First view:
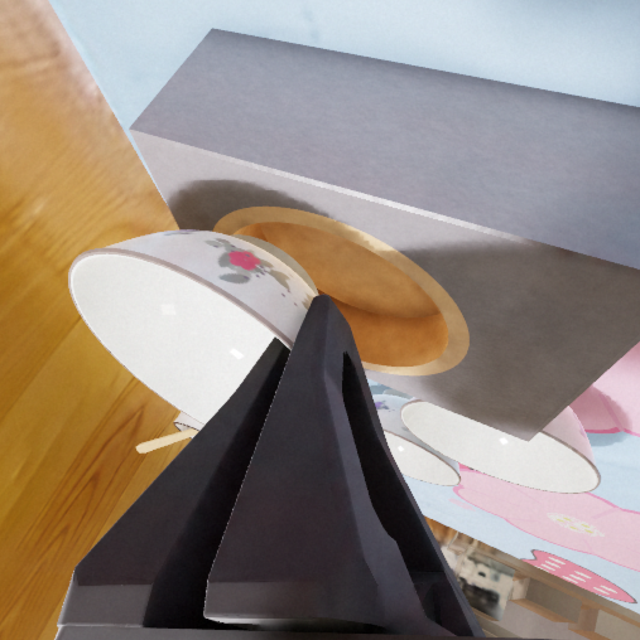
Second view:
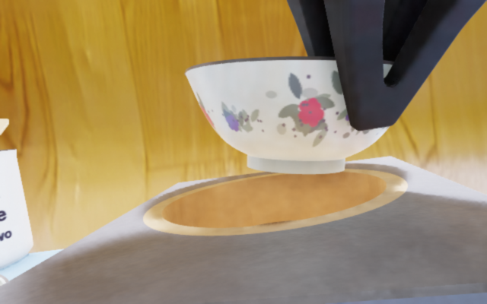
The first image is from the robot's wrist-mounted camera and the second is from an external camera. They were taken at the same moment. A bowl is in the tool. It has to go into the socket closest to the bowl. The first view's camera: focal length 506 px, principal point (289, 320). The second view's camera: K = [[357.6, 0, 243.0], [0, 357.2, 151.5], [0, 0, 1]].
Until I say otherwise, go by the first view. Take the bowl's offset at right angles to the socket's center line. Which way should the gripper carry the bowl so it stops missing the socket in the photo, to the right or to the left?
It should carry it to the right.
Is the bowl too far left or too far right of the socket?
left
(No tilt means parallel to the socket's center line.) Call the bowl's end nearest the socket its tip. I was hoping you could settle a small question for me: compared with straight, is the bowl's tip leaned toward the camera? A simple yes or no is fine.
No
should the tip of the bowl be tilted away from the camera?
no
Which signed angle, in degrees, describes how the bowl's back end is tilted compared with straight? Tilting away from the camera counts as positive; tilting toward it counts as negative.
-9°
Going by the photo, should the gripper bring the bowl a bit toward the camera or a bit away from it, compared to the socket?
A bit away from the camera, 1.9 mm.
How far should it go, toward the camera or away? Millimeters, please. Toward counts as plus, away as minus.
-1.9 mm
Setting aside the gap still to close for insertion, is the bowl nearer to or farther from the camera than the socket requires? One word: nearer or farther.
nearer
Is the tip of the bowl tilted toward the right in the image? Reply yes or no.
yes
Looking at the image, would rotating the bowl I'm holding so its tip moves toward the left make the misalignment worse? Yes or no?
No
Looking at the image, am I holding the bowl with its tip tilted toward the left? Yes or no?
No
